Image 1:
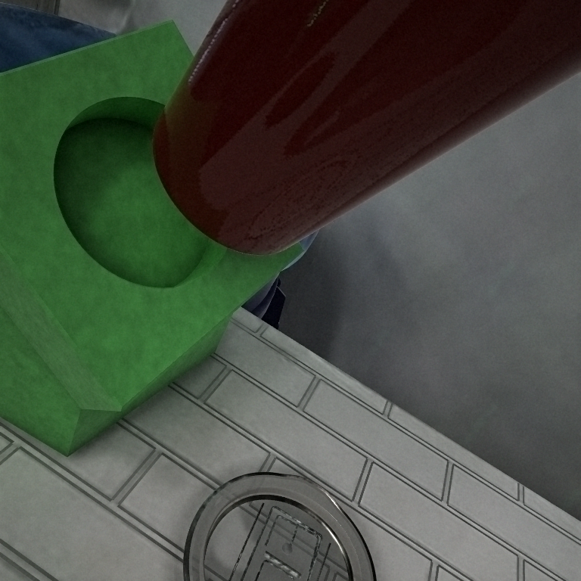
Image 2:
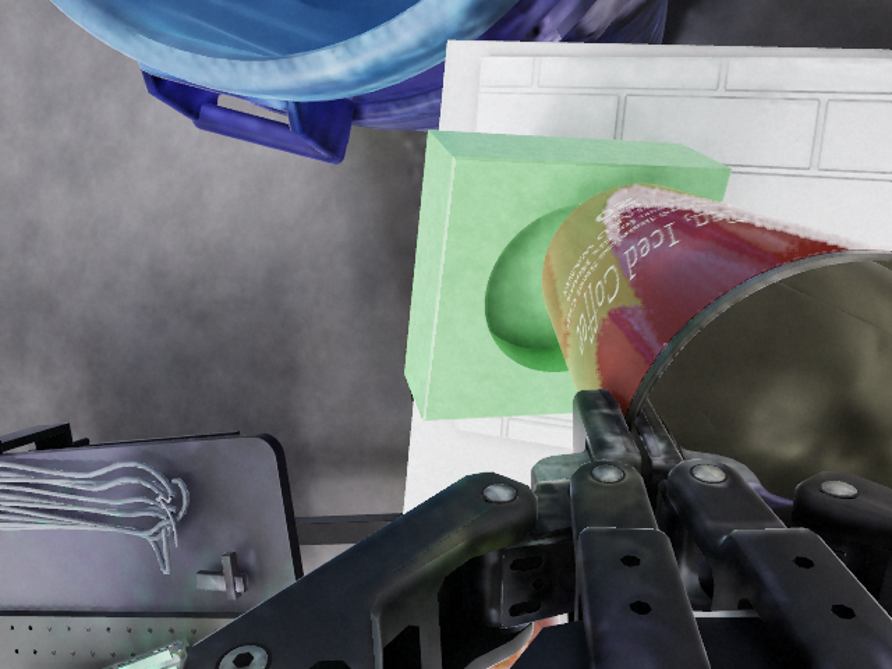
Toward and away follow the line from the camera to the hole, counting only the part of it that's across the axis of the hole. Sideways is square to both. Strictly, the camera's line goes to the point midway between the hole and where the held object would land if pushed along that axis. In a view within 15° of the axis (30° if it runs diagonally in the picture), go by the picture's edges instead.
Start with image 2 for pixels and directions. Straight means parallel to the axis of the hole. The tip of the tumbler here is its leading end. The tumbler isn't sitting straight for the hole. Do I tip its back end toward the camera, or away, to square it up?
Away
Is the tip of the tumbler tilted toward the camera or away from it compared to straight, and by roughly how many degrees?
Away from the camera, 14°
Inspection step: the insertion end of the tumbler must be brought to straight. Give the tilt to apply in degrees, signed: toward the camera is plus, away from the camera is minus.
14°
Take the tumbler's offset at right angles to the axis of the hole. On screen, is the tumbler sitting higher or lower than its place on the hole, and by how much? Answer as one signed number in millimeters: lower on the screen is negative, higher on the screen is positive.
+21.0 mm
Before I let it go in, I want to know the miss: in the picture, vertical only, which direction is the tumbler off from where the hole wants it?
Up
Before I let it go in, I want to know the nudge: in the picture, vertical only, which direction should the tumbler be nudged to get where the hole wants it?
Down
